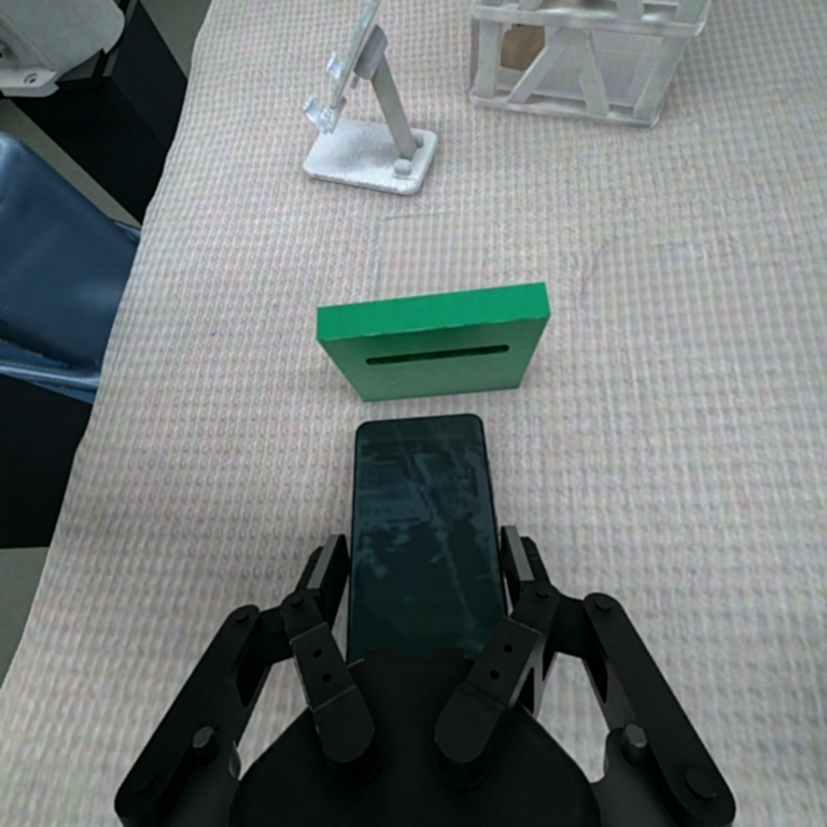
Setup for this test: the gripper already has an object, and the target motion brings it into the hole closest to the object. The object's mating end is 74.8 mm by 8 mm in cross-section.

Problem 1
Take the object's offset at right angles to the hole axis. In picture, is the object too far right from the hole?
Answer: No
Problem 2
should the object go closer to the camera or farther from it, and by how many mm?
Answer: closer to the camera, 31 mm
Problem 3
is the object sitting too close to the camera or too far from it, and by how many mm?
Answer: too far from the camera, 31 mm
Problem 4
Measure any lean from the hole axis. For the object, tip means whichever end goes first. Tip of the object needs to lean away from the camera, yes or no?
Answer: No
